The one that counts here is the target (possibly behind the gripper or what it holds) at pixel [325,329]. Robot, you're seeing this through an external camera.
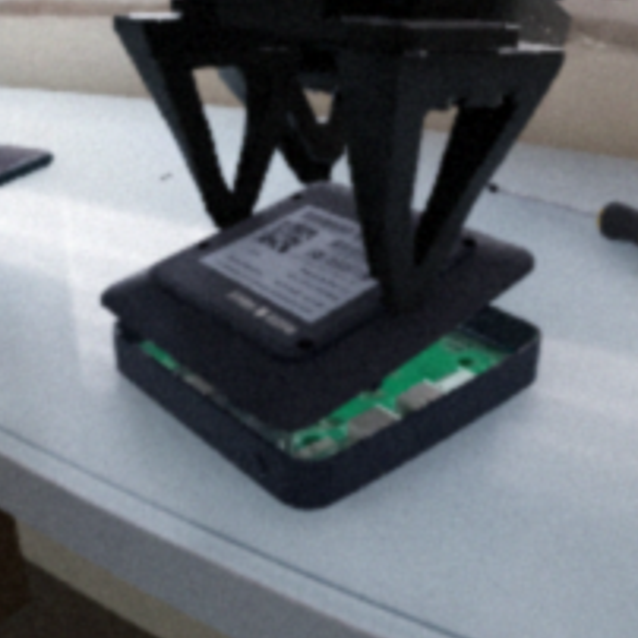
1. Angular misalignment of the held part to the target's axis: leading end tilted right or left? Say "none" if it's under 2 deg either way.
right
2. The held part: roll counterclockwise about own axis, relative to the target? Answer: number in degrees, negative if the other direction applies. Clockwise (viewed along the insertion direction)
-1
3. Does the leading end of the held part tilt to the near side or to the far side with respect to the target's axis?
far side
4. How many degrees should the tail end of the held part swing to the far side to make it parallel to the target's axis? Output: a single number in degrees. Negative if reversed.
6
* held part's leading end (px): (312, 289)
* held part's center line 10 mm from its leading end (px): (308, 262)
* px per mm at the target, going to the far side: 1.4
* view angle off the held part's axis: 59 deg
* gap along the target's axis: 16.3 mm
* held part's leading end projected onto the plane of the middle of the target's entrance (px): (312, 334)
